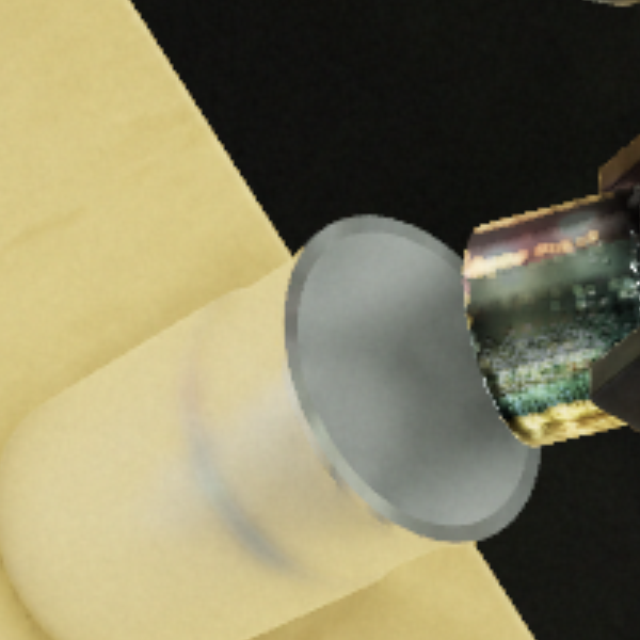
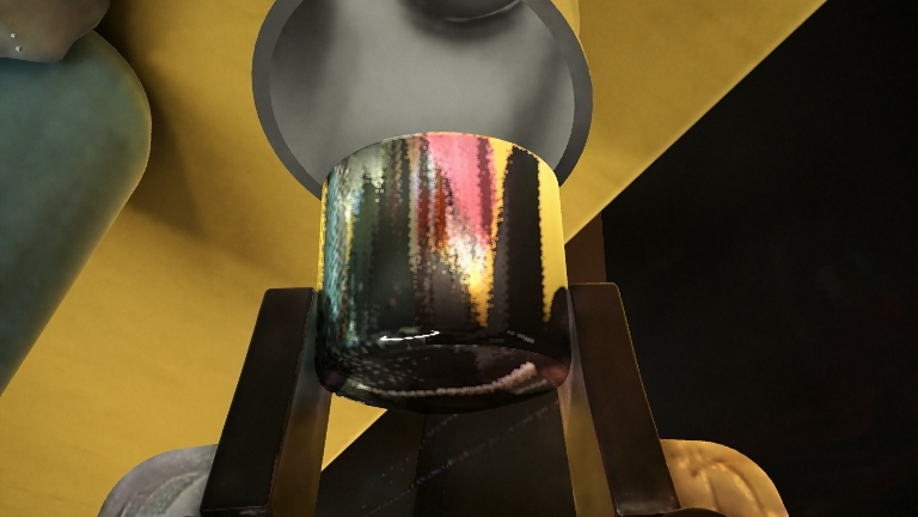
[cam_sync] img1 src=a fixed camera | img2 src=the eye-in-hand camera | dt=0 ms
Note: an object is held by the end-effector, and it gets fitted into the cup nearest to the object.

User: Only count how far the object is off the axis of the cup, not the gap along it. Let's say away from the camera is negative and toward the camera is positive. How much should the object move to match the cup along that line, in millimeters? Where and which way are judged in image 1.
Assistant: +7.3 mm
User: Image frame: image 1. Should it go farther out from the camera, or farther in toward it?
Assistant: Farther in toward the camera, 7.3 mm.
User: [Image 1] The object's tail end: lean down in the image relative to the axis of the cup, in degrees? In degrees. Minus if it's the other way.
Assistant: 12
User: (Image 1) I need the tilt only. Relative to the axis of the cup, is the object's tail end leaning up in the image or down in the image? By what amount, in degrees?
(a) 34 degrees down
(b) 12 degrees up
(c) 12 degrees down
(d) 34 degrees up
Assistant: c
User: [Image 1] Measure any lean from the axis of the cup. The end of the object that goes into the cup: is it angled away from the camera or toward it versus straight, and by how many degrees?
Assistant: Toward the camera, 19°
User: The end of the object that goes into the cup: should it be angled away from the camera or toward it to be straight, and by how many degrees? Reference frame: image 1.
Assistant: Away from the camera, 19°
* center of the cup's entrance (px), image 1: (413, 378)
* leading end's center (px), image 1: (506, 336)
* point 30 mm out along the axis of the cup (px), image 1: (540, 311)
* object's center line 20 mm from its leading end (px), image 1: (619, 307)
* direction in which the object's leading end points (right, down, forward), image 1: [-0.90, 0.23, 0.36]
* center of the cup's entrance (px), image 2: (421, 110)
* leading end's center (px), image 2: (441, 194)
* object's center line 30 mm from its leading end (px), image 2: (443, 377)
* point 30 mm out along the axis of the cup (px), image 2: (394, 226)
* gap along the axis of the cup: 15.6 mm
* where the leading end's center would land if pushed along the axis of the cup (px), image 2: (450, 138)
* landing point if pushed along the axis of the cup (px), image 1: (441, 370)
